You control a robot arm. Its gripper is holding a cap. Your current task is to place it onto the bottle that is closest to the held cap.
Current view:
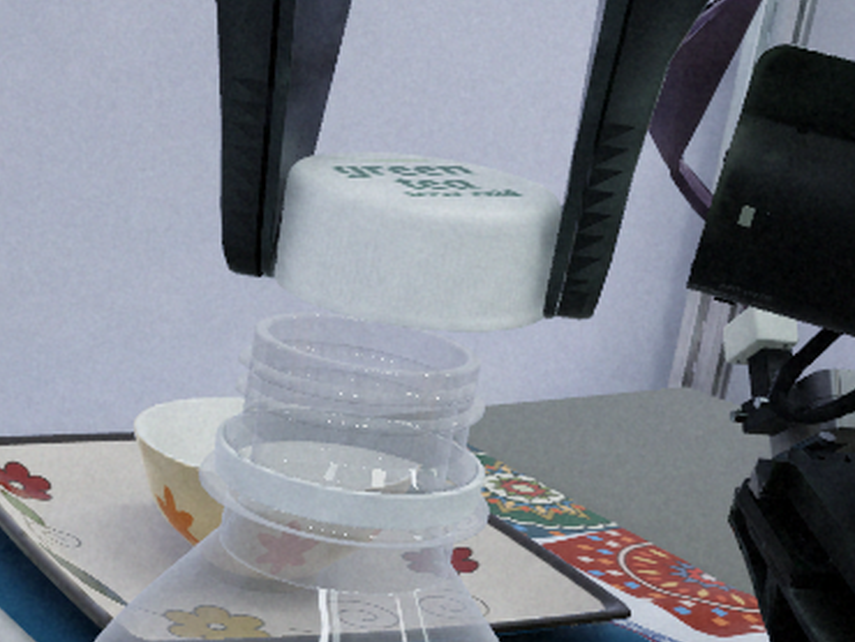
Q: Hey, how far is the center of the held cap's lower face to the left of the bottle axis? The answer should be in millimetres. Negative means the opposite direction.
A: -3.6
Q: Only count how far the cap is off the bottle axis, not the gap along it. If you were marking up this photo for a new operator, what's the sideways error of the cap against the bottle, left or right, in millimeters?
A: Right, 3.6 mm
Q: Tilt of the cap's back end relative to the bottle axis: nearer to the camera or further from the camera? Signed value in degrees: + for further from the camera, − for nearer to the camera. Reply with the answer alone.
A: -3.7
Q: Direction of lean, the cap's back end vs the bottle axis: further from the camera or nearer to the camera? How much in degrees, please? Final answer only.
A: Nearer, 3.7°
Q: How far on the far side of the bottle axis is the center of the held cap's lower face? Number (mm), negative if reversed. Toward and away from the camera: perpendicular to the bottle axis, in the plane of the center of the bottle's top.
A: +4.7
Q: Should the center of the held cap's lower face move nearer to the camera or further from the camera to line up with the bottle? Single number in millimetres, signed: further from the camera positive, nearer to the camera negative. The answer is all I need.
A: -4.7
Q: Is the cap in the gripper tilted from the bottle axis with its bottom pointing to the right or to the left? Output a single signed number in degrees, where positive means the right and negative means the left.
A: +1.3
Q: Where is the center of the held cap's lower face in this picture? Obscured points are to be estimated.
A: (410, 290)
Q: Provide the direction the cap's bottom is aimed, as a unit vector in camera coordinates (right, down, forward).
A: [-0.11, 0.93, 0.34]
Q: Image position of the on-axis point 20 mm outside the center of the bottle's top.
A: (397, 157)
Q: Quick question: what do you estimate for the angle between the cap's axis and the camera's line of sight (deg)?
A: 75.4°
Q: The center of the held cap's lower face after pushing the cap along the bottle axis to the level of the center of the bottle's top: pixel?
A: (402, 337)
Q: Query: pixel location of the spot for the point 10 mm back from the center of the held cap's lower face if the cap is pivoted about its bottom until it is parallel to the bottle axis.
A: (425, 200)
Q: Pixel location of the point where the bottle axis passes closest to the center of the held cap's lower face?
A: (375, 293)
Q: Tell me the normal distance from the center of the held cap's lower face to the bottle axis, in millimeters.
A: 5.9 mm
